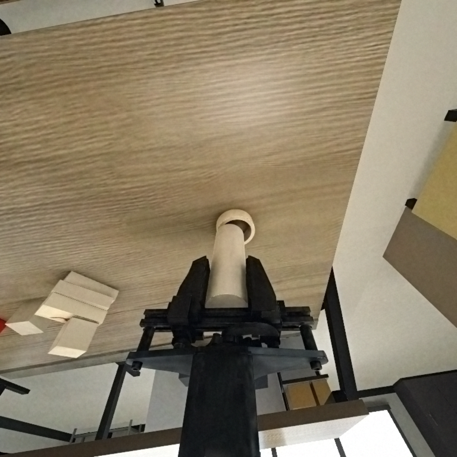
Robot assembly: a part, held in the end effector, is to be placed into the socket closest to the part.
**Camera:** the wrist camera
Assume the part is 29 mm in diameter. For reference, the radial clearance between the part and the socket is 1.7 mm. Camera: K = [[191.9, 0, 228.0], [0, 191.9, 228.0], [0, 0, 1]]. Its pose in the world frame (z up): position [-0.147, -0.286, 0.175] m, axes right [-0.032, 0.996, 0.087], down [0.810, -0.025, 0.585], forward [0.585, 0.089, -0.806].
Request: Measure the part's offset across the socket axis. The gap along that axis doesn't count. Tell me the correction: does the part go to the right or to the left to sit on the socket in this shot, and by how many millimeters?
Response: To the right, 7.1 millimeters

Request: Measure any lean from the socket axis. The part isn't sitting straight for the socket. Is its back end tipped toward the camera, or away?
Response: Toward

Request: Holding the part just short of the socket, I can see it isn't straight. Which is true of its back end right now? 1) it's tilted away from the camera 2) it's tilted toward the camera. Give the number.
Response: 2

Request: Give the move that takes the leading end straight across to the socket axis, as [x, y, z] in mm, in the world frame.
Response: [-1.8, 6.9, 0.0]

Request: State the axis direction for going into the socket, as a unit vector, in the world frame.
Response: [0.00, 0.00, -1.00]

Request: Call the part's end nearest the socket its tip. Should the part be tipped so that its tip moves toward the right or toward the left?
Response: Its tip should move toward the left.

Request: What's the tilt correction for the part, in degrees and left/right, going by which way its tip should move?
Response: 6° left

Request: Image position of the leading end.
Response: (229, 235)

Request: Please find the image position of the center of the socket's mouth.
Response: (236, 232)

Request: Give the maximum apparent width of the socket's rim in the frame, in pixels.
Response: 31

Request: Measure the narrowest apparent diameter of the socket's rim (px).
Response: 24

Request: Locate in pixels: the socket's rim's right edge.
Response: (251, 230)

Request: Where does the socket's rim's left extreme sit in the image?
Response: (220, 235)

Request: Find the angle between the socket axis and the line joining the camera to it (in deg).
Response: 38

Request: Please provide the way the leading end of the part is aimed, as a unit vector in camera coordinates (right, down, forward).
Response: [0.03, -0.49, 0.87]

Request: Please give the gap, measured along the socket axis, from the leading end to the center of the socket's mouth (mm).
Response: 3.0

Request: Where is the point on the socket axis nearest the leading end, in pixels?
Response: (236, 234)

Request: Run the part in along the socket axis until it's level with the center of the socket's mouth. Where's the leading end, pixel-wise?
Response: (229, 234)
